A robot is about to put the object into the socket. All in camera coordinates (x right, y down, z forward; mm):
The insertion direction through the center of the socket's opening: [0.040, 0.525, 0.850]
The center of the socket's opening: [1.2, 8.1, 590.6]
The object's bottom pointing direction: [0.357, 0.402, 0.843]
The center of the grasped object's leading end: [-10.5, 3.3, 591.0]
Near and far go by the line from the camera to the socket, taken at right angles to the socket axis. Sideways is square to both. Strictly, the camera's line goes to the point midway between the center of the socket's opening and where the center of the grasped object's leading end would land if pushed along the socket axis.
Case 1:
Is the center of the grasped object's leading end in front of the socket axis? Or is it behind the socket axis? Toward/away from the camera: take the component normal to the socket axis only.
Behind
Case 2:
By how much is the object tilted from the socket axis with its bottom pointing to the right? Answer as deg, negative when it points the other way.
19
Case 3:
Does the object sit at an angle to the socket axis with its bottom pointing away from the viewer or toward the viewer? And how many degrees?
5° away
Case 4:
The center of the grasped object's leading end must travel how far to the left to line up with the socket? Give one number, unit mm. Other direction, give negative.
-11
